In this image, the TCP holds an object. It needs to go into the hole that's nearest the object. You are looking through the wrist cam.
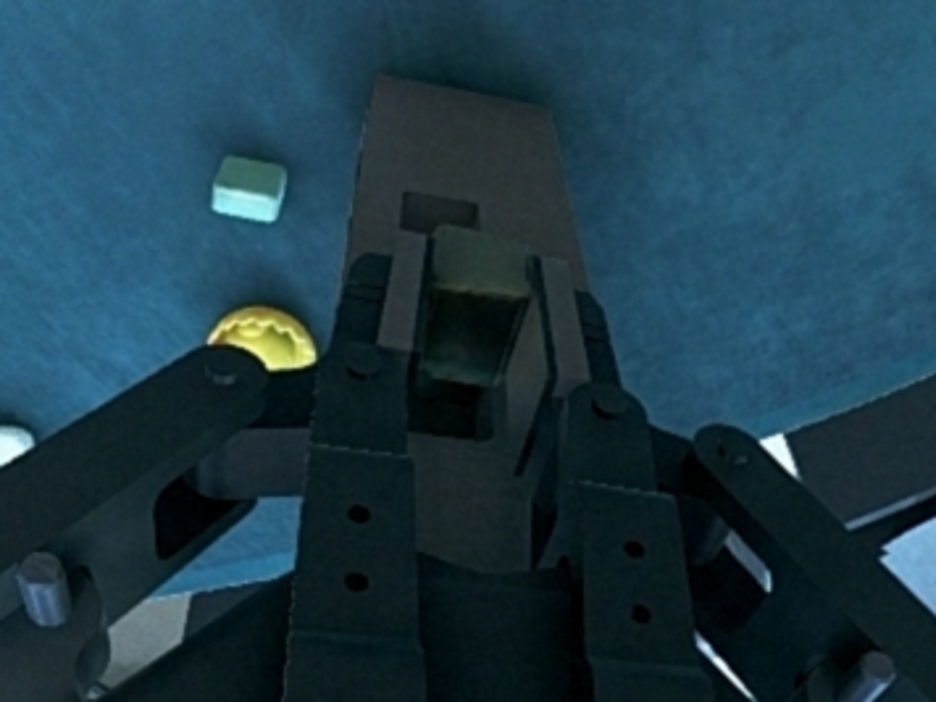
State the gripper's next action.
Twist the object 2.9 deg anticlockwise, as seen from its rear end. Then push it straight in.
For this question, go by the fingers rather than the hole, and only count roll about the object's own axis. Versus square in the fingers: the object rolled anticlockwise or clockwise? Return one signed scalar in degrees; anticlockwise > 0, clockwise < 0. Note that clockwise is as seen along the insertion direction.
0.5
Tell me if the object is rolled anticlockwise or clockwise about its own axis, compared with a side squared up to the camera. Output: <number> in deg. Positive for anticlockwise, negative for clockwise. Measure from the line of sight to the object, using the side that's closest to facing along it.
9.2
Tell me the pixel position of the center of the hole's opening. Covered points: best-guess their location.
[441, 396]
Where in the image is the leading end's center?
[456, 350]
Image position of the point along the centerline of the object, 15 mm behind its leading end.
[473, 292]
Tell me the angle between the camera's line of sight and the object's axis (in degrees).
47.2
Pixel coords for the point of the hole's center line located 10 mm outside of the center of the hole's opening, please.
[451, 363]
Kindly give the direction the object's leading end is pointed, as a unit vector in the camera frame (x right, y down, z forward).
[-0.22, 0.83, 0.51]
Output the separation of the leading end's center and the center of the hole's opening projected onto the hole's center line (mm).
13
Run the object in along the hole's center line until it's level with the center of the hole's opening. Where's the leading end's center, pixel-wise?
[442, 395]
